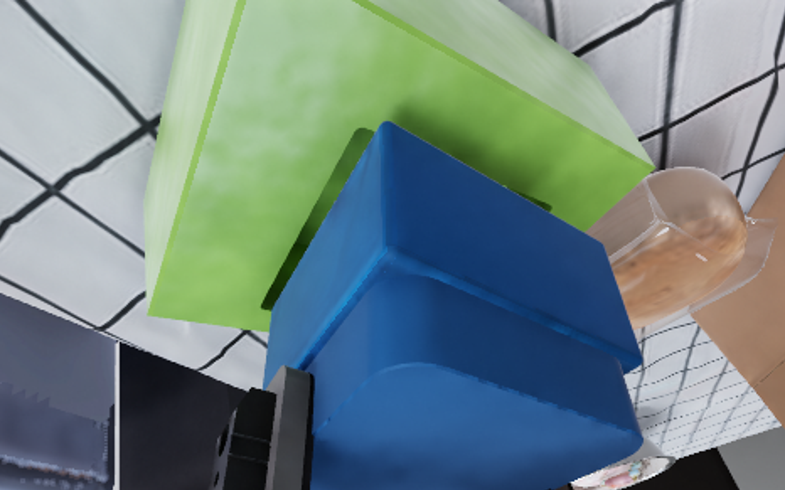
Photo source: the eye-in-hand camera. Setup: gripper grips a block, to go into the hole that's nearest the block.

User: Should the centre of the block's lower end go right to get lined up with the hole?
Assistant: no
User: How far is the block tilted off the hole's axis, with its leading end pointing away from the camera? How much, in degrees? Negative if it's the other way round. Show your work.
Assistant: If it were straight, the block would be seen about 53° from end-on
It's seen about 46° from end-on
Its tail end leans 53 - 46 = 7° toward the camera, so its leading end points away from the camera
So: +7
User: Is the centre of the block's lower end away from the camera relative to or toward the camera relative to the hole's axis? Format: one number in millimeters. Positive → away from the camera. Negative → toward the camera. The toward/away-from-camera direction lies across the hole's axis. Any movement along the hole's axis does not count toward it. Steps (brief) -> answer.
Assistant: Leading end at (426, 277), hole at (401, 259)
Gap along the axis ≈ 16.7 mm
Pushed straight in, it lands at (411, 231)
Its miss has a component of 23.4 px toward the camera
Scale that way ≈ 2.36 px/mm
Offset = 23.4 / 2.36 = 9.9 mm
So: -9.9
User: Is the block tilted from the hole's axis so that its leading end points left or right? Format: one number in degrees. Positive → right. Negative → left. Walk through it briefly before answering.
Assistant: Leading end at (426, 277)
50 mm back along its center line: (441, 448)
If it were straight, that would be at (483, 451)
The difference has a component of 38.9 px left
At about 4.6 px/mm, that's 38.9 / 4.6 = 8.5 mm
Its tail end leans asin(8.5 / 50) = 10° that way, so its leading end points right
So: +10
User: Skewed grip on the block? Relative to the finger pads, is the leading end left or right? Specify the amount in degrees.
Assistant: left, 1°
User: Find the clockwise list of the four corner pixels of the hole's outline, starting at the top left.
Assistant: (358, 124), (554, 206), (426, 336), (258, 308)
